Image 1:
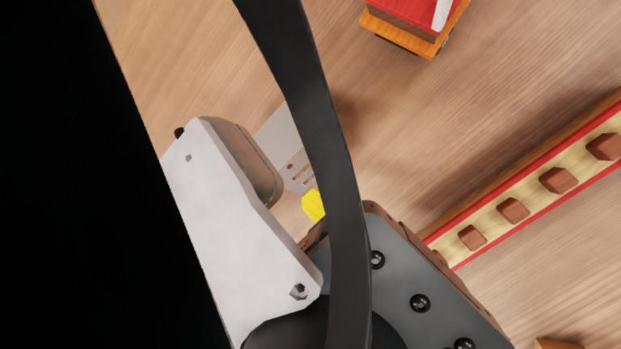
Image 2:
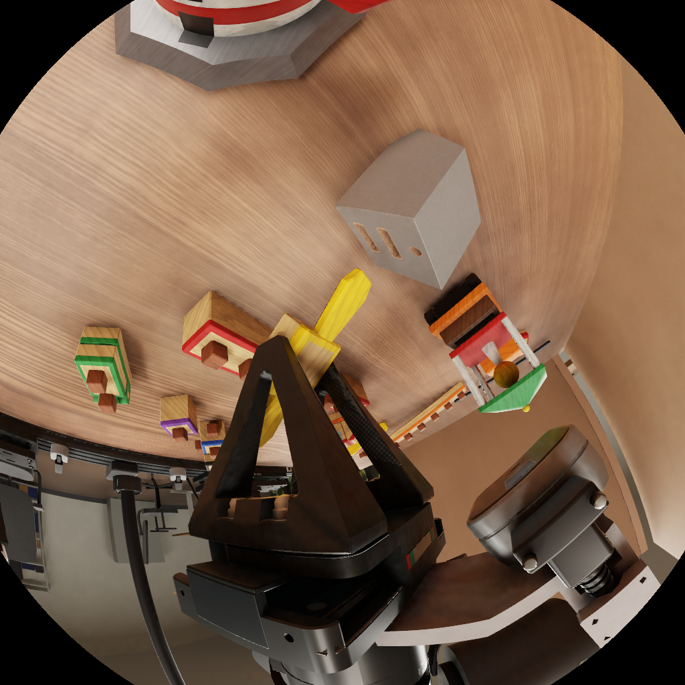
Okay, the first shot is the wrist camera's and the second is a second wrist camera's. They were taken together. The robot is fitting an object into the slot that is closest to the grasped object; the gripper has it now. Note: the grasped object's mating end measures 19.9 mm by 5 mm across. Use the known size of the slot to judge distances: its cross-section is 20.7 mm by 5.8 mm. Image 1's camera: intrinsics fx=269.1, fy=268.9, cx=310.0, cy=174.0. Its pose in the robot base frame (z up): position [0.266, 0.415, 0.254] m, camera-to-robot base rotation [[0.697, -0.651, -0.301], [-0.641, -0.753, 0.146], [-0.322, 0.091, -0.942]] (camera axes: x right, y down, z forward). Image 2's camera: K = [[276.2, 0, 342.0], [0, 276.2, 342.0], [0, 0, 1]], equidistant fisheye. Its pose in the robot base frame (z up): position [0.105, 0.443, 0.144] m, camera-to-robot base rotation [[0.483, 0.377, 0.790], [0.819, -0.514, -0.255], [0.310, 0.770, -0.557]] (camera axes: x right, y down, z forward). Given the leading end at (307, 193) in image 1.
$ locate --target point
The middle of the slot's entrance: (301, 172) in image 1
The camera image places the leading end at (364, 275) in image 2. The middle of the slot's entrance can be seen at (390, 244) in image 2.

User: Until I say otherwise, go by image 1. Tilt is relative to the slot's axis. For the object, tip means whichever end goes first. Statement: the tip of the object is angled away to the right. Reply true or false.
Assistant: false

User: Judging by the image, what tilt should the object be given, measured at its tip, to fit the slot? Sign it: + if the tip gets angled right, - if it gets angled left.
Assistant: 5°

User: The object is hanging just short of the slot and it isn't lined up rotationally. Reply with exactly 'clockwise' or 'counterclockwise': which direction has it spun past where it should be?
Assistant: clockwise

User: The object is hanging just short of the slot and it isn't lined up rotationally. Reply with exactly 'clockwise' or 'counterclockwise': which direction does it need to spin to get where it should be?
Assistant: counterclockwise
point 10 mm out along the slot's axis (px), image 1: (306, 180)
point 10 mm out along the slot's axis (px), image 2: (378, 259)
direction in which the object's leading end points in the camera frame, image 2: [0.56, -0.83, -0.04]
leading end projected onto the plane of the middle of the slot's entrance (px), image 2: (389, 239)
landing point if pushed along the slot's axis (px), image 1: (297, 174)
